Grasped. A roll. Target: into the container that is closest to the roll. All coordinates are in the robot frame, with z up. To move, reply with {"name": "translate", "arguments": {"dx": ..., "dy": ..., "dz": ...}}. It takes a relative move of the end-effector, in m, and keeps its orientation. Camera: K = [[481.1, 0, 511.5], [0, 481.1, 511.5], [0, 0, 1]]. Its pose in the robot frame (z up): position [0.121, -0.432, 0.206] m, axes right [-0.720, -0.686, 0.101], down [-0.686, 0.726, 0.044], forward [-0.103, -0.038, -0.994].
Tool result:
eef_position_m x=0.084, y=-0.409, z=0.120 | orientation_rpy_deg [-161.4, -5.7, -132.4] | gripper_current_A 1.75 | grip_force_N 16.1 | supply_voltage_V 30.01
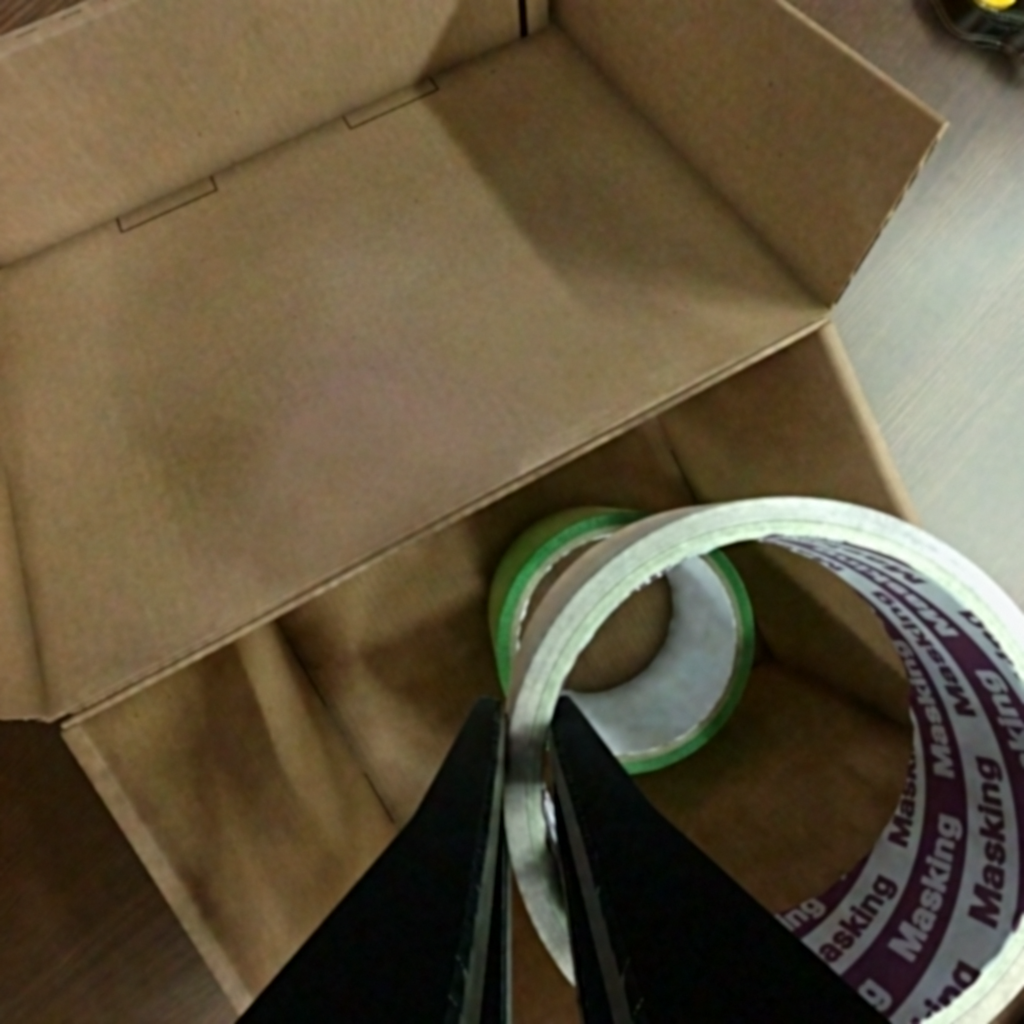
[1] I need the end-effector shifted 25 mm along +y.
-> {"name": "translate", "arguments": {"dx": 0.000, "dy": 0.025, "dz": 0.000}}
